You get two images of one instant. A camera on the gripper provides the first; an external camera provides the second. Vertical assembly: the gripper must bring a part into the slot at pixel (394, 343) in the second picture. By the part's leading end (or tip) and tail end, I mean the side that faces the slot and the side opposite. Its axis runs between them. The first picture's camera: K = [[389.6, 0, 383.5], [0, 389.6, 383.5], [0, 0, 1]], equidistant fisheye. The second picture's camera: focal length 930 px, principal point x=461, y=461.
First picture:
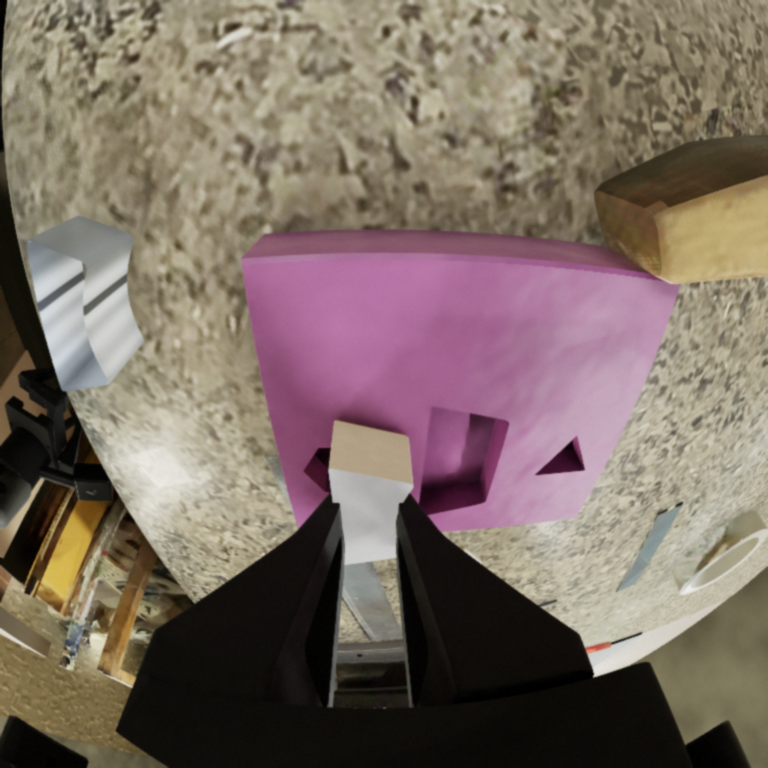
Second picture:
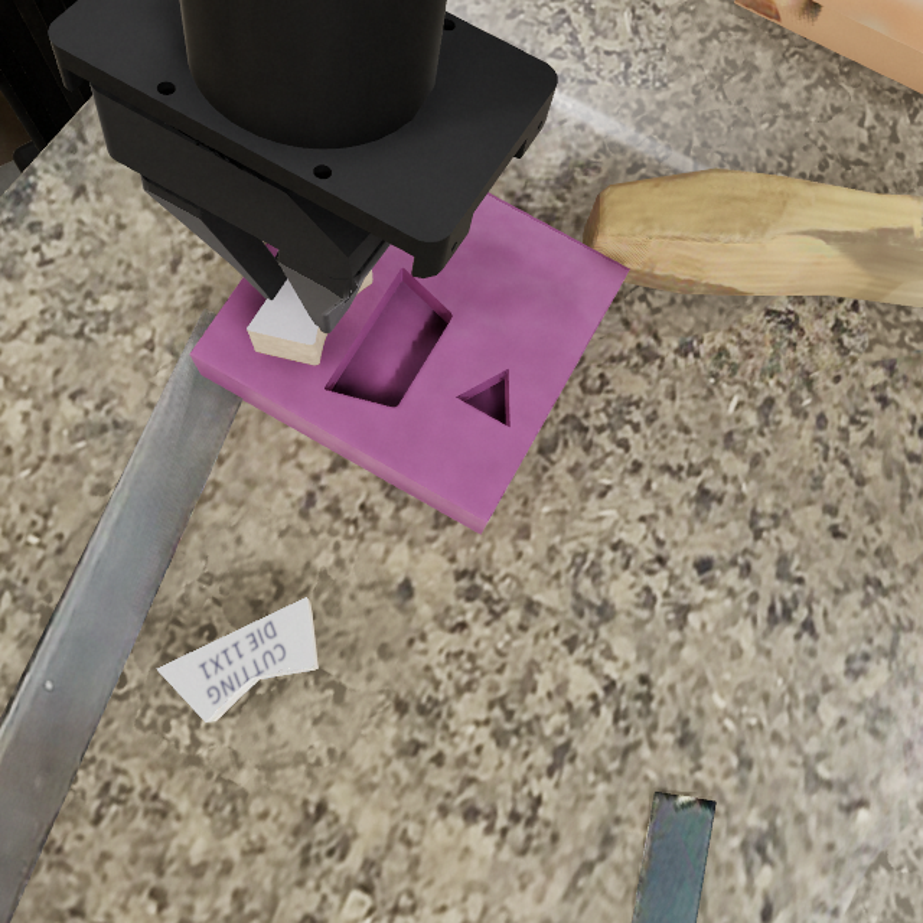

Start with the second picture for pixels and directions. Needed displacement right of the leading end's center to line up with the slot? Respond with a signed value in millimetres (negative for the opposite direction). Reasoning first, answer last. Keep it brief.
Leading end at x=319, y=308, slot at x=394, y=343
Gap along the axis ≈ 1.0 mm
Pushed straight in, it lands at x=320, y=309
Its miss has a component of 71.2 px left
Scale that way ≈ 2.97 px/mm
Offset = 71.2 / 2.97 = 24.0 mm
Final answer: 24.0
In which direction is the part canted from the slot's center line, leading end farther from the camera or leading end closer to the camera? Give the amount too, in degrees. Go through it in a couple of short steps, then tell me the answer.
If it were straight, the part would be seen about 24° from end-on
It's seen about 25° from end-on
Its tail end leans 25 - 24 = 1° farther from the camera, so its leading end points closer to the camera
Final answer: Closer, 1°
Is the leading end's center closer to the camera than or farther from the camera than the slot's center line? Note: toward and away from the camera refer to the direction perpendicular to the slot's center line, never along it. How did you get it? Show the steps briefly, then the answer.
The second picture: leading end at x=319, y=308, slot at x=394, y=343
The first picture: leading end at x=372, y=478, slot at x=460, y=468
Let g be the gap along the axis, d the offset away from the second picture's camera, and s the offset to the right in the second picture
s ≈ -24.0 mm
In the second picture it looks 11.3 mm out along the axis: 0.37 g + 0.92 d + 0.09 s = 11.3
In the first picture it looks -3.2 mm out along the axis: 0.77 g - 0.61 d - 0.2 s = -3.2
Solving: g = 0.9 mm, d = 14.3 mm
Final answer: Farther
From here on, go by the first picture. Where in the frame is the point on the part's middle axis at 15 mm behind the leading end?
x=372, y=517
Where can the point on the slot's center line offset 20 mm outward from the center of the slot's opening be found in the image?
x=472, y=520
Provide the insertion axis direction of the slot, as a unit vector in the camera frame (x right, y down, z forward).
[-0.03, -0.59, 0.81]
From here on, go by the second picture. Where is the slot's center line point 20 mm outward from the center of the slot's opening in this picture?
x=394, y=320
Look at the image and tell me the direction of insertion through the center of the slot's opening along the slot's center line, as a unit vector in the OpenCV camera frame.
[-0.07, 0.25, 0.96]
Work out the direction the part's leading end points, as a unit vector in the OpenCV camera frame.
[-0.06, 0.27, 0.96]
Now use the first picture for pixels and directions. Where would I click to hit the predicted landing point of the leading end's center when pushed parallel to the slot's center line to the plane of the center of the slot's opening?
x=372, y=475
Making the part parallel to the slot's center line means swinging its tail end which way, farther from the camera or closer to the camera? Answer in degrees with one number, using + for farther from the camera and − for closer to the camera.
1
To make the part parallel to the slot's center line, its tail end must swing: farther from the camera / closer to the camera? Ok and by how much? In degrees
Farther, 1°
